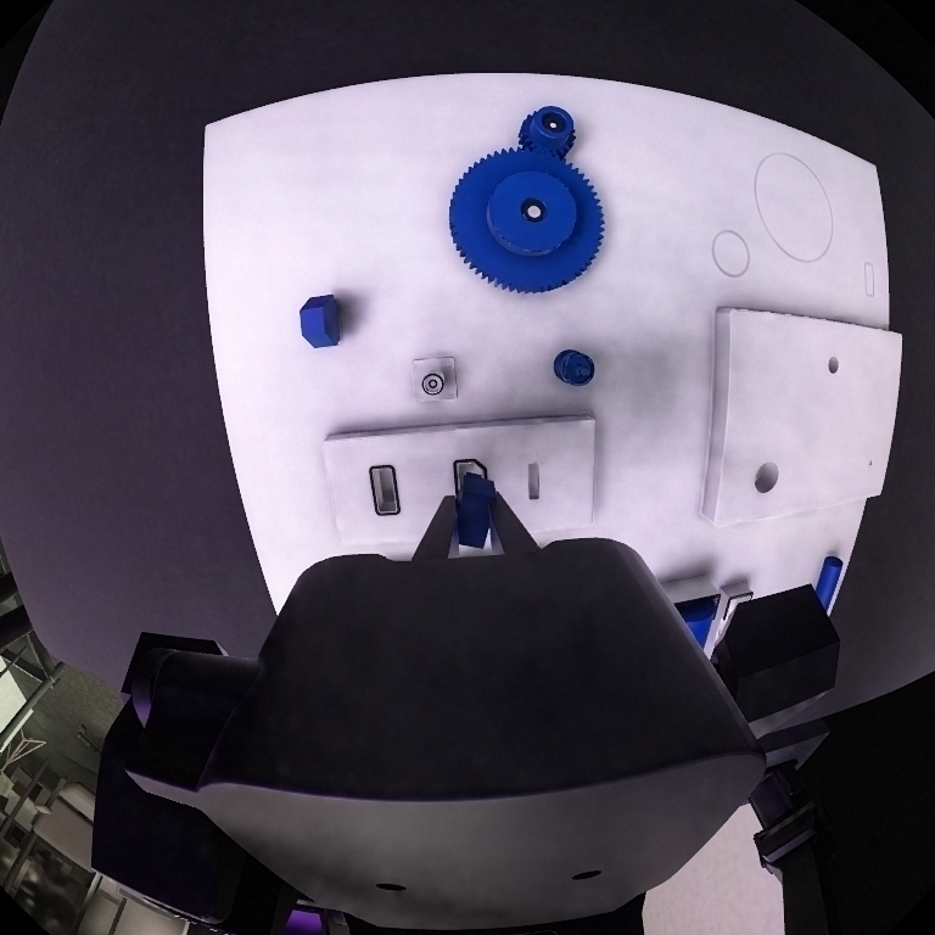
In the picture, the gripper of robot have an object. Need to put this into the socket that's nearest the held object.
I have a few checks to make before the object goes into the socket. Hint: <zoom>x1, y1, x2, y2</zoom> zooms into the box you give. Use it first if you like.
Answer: <zoom>390, 400, 520, 530</zoom>
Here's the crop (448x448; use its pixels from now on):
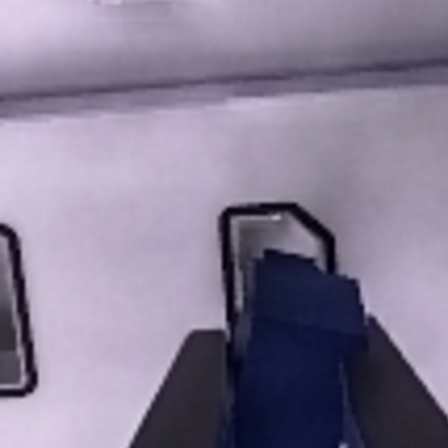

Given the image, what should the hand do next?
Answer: Shift the object 0.1 cm toward the camera. Then push it straight in.
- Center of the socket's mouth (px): (281, 290)
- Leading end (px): (281, 318)
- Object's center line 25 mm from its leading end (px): (289, 413)
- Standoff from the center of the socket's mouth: 0.7 cm
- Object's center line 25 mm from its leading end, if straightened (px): (291, 409)
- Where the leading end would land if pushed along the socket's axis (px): (279, 297)
